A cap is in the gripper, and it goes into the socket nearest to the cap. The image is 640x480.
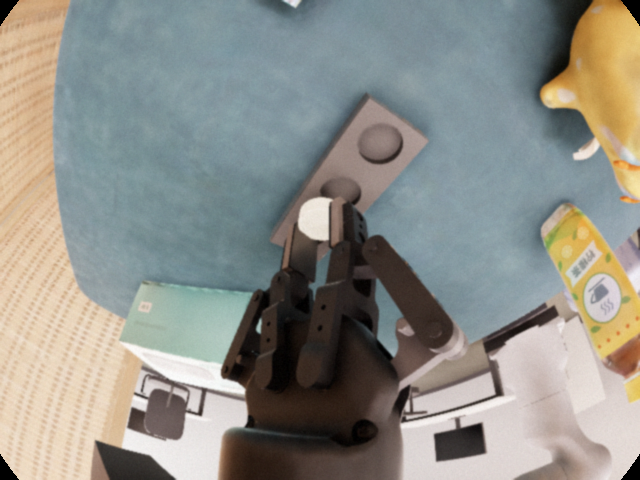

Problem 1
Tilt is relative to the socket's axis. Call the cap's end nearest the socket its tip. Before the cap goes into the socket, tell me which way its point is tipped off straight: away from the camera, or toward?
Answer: Toward

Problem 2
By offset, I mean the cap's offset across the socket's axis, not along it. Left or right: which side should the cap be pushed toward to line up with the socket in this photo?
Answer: right
